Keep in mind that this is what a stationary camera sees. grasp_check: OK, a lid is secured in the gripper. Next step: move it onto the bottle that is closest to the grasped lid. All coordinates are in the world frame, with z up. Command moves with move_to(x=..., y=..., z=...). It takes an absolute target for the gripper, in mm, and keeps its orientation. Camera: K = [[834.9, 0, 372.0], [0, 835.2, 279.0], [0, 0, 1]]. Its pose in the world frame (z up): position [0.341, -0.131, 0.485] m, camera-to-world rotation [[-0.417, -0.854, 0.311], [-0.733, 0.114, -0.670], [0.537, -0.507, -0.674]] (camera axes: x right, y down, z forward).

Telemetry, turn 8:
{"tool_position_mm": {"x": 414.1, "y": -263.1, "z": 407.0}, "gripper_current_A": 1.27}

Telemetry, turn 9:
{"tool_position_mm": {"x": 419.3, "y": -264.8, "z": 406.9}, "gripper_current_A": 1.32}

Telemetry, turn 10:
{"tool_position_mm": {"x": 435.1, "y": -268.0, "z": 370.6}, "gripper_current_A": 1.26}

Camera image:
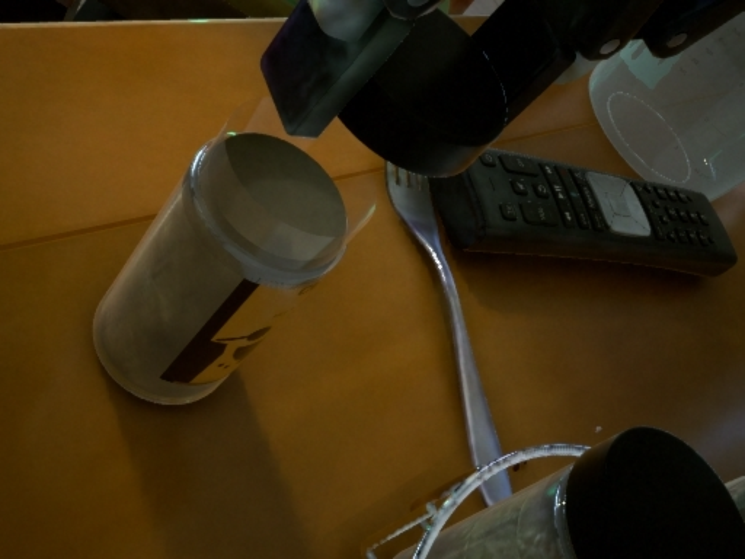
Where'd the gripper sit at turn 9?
{"x": 419.3, "y": -264.8, "z": 406.9}
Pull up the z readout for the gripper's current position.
370.6
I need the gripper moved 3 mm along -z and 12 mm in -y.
move_to(x=435.1, y=-280.0, z=367.6)
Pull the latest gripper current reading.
1.26 A
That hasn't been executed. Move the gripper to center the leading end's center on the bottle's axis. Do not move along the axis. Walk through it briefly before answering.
Now at {"x": 435.1, "y": -268.0, "z": 370.6}
Move by {"x": -3.7, "y": 16.8, "z": 0.0}
x: 435.1 - 3.7 = 431.4
y: -268.0 + 16.8 = -251.2
z: 370.6 + 0.0 = 370.6
Final answer: move_to(x=431.4, y=-251.2, z=370.6)
